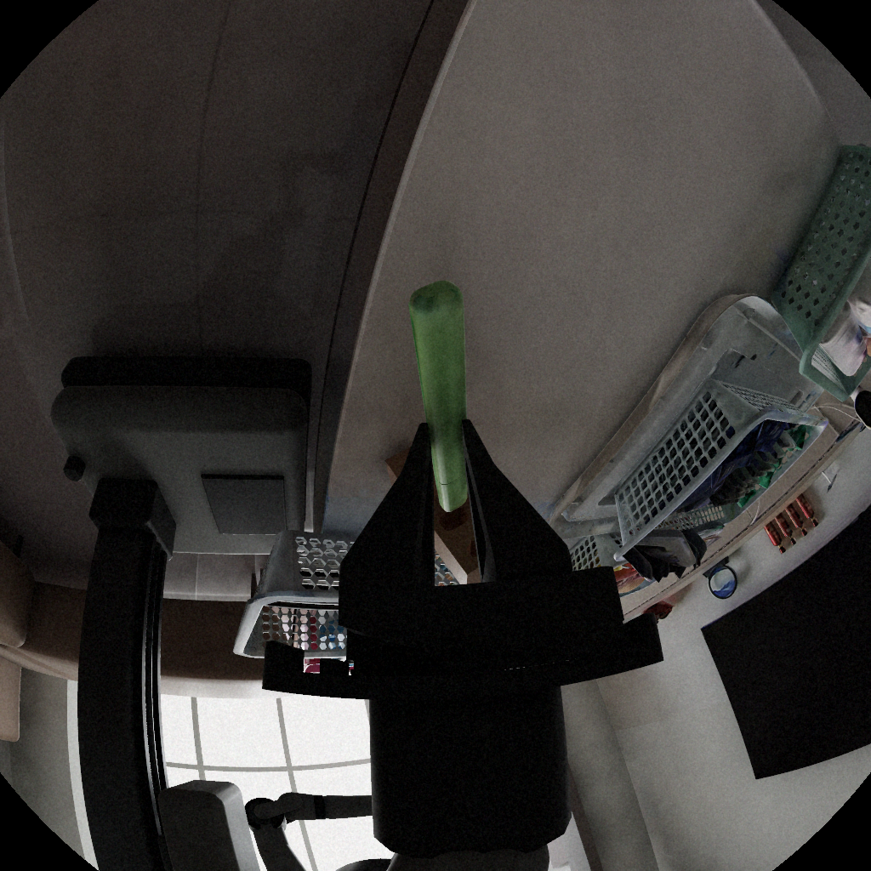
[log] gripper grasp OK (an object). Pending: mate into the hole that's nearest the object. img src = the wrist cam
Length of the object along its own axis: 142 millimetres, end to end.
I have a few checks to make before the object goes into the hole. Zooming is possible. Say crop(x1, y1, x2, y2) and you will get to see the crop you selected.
crop(350, 410, 500, 560)
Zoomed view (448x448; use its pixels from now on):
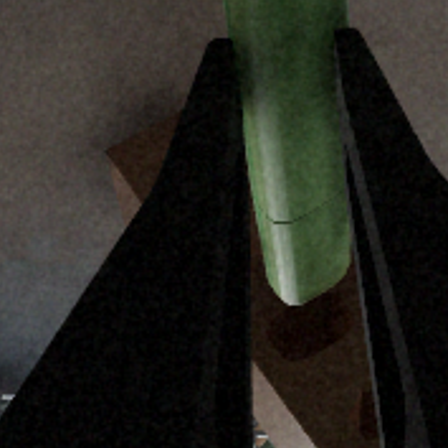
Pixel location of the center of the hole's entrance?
[310, 325]
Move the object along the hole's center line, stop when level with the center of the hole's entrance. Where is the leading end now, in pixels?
[311, 326]
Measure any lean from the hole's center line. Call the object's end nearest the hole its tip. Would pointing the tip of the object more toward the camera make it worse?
No
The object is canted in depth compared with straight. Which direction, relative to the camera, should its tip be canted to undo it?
Toward the camera
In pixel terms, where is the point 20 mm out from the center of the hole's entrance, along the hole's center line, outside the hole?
[308, 277]
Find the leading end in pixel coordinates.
[309, 278]
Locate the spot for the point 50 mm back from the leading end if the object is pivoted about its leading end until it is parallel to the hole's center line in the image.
[302, 119]
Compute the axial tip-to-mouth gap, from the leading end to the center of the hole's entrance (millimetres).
19.7 mm
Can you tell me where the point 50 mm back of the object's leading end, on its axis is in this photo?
[298, 145]
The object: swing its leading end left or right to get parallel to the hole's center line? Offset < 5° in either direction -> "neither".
neither
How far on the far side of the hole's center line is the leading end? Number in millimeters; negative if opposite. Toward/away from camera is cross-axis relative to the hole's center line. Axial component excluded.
0.0
